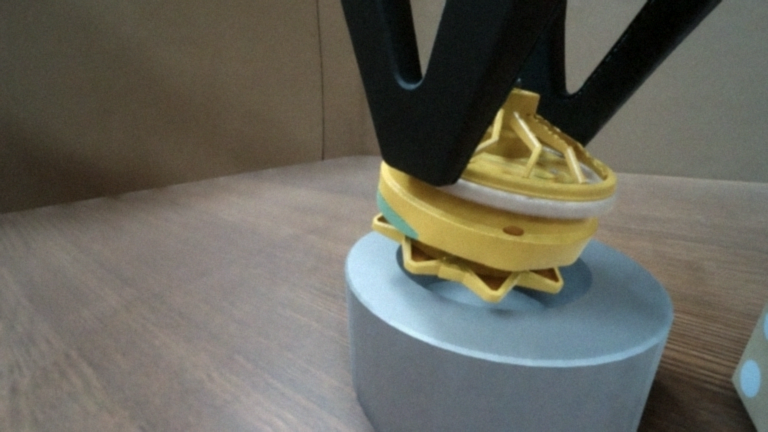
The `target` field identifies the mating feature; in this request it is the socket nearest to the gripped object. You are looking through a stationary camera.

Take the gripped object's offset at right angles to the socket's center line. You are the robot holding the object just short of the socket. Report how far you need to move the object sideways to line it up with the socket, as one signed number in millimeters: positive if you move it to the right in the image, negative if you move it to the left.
+5.8 mm
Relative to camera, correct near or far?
Far
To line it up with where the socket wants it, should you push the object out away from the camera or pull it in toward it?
Push out
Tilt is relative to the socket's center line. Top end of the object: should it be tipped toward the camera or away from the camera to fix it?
away
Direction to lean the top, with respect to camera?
Away from the camera.
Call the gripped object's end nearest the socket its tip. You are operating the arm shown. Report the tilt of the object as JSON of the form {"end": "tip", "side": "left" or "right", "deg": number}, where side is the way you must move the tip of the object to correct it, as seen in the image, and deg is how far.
{"end": "tip", "side": "right", "deg": 13}
